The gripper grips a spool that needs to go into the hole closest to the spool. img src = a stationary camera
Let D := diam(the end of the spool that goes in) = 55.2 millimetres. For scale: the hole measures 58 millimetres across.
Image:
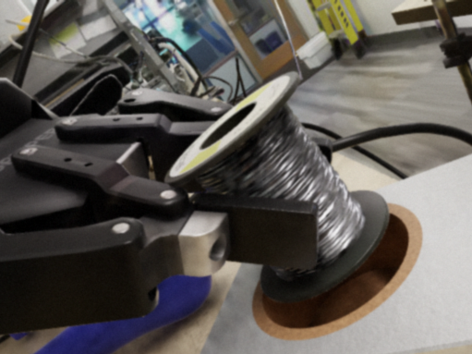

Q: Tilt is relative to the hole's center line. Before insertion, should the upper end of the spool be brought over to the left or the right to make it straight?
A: right

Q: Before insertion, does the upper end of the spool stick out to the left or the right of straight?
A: left

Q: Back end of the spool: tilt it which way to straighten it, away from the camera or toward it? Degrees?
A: Toward the camera, 1.6°

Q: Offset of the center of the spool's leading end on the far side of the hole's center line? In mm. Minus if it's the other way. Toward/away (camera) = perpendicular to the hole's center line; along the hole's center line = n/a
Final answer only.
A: 7.5

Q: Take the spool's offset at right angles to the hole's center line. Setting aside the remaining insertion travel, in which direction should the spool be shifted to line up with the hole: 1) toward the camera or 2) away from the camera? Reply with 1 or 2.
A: 1

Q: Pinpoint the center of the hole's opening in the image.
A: (330, 263)

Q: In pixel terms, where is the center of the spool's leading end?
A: (322, 244)

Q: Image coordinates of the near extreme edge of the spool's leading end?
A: (345, 279)

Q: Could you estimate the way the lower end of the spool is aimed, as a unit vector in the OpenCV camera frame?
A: [0.61, 0.71, 0.35]

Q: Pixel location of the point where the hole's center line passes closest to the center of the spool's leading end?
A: (324, 255)

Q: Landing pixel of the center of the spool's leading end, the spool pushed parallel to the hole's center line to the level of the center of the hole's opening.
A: (327, 252)
